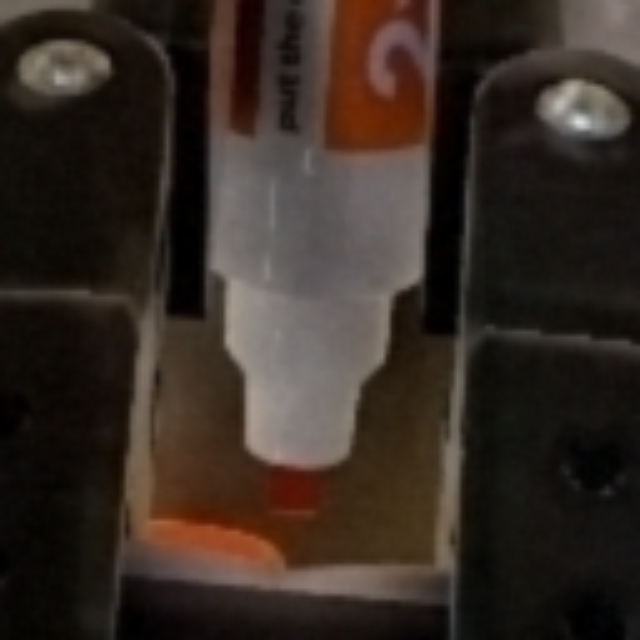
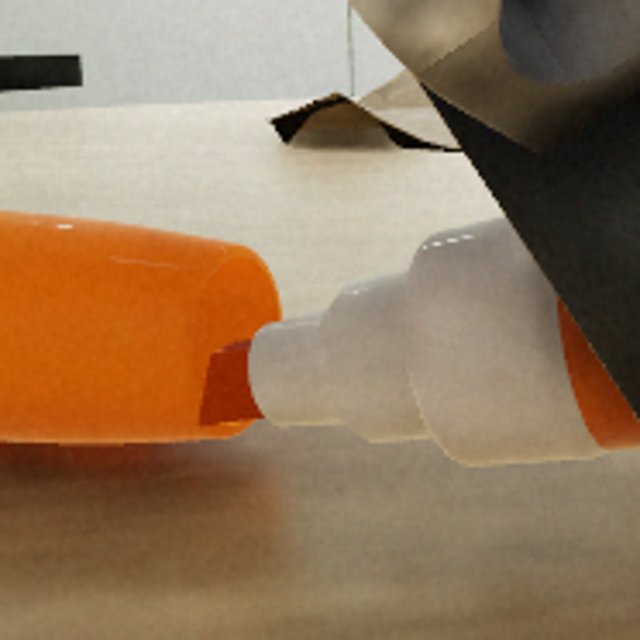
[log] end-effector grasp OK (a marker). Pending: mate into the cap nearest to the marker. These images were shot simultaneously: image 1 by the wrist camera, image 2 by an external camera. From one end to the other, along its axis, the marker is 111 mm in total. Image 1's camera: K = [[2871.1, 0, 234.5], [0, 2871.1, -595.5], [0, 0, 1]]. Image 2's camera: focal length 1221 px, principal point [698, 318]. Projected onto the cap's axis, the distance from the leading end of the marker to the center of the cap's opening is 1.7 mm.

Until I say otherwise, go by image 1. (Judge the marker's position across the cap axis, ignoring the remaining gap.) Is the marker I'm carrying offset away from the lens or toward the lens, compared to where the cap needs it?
It's offset away from the lens.
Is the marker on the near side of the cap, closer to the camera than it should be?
No
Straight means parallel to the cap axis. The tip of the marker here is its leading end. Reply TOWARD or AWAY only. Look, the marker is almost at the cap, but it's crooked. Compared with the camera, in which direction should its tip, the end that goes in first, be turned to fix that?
TOWARD
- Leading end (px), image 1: [291, 523]
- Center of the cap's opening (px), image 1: [176, 546]
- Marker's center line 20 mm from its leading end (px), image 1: [313, 244]
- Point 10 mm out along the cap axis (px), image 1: [188, 396]
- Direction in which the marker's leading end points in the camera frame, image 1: [-0.08, 1.00, 0.05]
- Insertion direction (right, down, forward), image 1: [-0.08, 0.98, -0.15]
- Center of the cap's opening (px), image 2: [238, 341]
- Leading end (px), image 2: [204, 399]
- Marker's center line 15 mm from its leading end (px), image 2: [399, 371]
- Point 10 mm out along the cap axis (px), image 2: [360, 348]
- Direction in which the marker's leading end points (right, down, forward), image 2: [-0.97, 0.14, 0.19]
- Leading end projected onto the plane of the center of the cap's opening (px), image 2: [182, 398]
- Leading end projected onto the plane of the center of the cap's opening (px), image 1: [289, 548]
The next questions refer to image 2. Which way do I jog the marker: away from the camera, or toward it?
away
